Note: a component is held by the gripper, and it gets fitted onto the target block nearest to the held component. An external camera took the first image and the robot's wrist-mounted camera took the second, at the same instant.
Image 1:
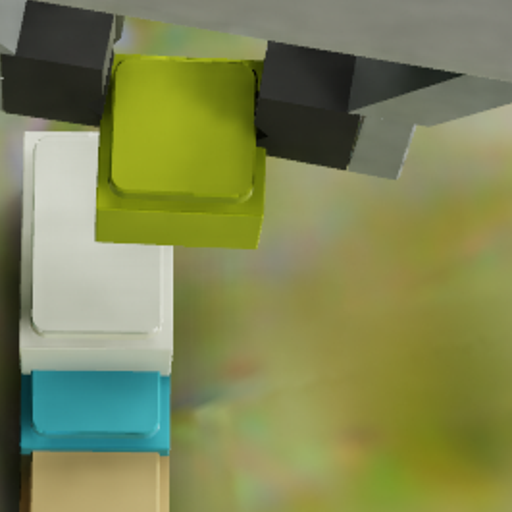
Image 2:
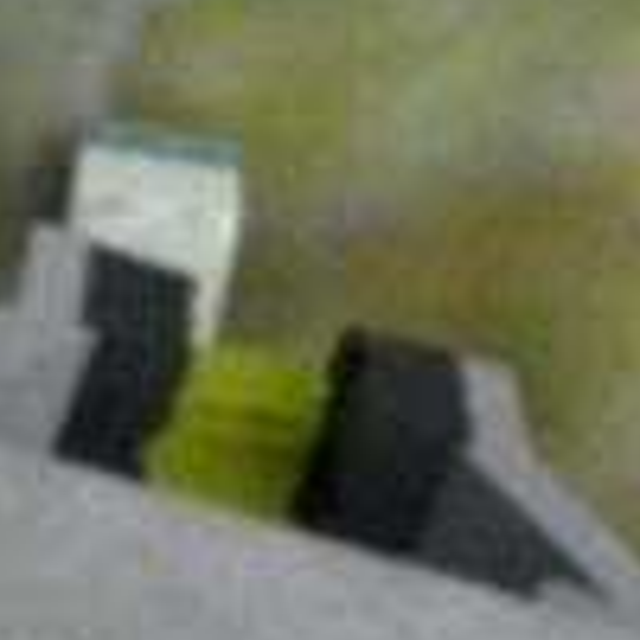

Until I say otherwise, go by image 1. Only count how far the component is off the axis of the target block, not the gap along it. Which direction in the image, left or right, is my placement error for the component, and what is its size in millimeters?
Right, 7.9 mm
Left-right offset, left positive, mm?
-7.9 mm
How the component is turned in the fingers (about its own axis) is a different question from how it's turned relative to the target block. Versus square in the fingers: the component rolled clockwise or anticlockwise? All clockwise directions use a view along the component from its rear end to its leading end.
Anticlockwise
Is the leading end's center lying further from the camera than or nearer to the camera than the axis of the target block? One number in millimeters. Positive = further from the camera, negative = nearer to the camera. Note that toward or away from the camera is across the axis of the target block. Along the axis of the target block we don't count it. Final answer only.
1.2
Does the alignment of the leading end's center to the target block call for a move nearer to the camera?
Yes
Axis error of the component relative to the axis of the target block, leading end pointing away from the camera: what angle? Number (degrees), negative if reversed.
0
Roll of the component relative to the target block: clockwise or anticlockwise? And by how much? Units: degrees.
2 degrees clockwise
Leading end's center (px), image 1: [178, 170]
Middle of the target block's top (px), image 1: [97, 233]
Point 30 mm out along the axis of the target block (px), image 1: [98, 126]
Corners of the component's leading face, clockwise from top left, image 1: [101, 91], [261, 98], [257, 250], [94, 242]
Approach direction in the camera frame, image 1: [0.01, 0.30, 0.95]
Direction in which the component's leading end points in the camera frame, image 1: [0.00, 0.31, 0.95]
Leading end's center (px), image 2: [213, 422]
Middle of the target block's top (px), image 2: [134, 322]
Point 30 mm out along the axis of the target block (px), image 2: [115, 508]
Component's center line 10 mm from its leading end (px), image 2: [212, 488]
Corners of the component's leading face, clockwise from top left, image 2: [144, 330], [320, 362], [280, 512], [109, 482]
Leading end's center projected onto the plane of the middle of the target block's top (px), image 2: [217, 327]
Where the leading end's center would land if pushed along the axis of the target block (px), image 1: [173, 226]
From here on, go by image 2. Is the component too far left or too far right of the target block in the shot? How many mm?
Right, 7.9 mm
